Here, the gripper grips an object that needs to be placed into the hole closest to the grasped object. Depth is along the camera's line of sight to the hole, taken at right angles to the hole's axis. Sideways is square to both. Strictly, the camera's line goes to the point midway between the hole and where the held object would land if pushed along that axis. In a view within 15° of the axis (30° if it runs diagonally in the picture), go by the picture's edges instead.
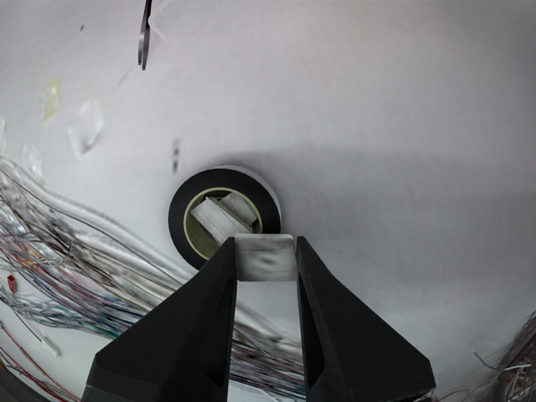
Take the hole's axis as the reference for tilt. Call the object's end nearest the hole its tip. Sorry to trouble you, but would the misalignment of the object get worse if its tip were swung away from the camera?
Yes
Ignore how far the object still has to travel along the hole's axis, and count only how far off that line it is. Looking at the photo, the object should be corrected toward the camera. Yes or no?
Yes
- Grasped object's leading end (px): [267, 254]
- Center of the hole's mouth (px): [221, 227]
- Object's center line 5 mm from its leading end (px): [266, 257]
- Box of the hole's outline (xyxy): [186, 189, 260, 261]
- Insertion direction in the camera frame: [0.04, -0.21, 0.98]
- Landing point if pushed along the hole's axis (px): [267, 249]
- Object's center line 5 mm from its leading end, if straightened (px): [266, 259]
